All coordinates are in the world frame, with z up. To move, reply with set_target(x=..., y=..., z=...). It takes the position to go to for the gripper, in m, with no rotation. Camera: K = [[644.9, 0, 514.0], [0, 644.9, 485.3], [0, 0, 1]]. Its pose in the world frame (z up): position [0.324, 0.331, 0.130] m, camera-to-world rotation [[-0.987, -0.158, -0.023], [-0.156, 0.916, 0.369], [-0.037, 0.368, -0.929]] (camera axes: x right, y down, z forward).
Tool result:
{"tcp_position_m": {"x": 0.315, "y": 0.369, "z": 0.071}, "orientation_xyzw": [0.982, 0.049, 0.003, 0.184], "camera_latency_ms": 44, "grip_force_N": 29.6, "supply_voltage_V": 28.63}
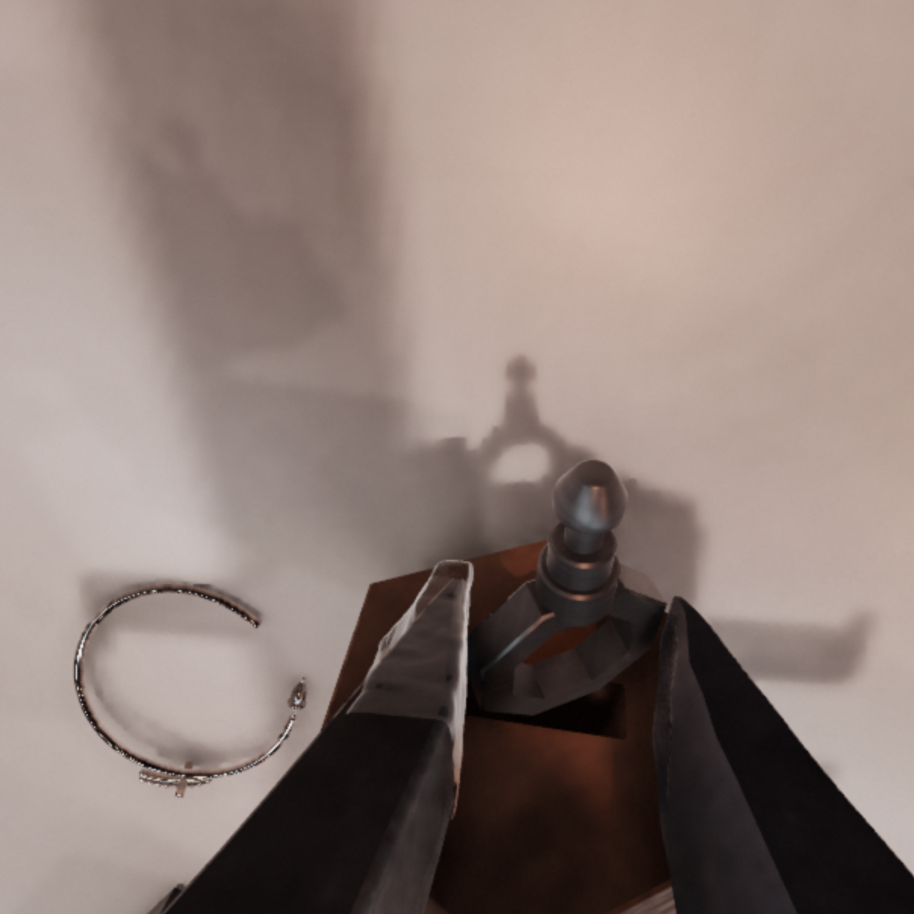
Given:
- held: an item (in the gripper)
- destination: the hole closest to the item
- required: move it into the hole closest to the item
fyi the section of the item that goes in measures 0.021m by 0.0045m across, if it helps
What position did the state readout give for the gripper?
{"x": 0.315, "y": 0.369, "z": 0.071}
